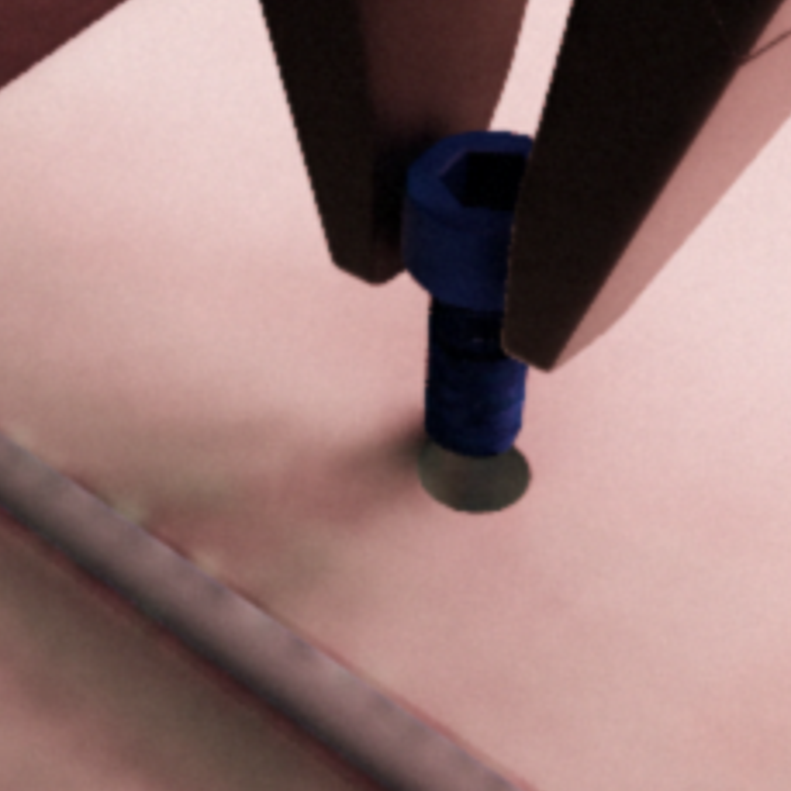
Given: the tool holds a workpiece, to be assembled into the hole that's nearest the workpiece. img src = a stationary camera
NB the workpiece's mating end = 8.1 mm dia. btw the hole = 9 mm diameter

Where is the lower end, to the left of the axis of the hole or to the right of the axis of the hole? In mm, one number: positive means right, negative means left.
-0.3
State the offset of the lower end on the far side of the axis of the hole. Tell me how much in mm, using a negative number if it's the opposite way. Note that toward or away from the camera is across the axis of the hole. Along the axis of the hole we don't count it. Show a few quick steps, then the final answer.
Lower end at [471, 426], hole at [472, 470]
Gap along the axis ≈ 0.1 mm
Pushed straight in, it lands at [471, 427]
Its miss has a component of 42.8 px to the far side
Scale that way ≈ 8.69 px/mm
Offset = 42.8 / 8.69 = 4.9 mm
Answer: 4.9
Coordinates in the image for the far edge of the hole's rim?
[475, 430]
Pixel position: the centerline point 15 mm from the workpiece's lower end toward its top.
[481, 305]
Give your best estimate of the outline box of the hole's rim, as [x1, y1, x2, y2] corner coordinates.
[417, 431, 529, 511]
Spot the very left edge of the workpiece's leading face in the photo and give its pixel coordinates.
[422, 421]
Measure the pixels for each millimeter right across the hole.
12.4
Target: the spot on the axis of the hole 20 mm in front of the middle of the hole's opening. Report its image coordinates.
[483, 303]
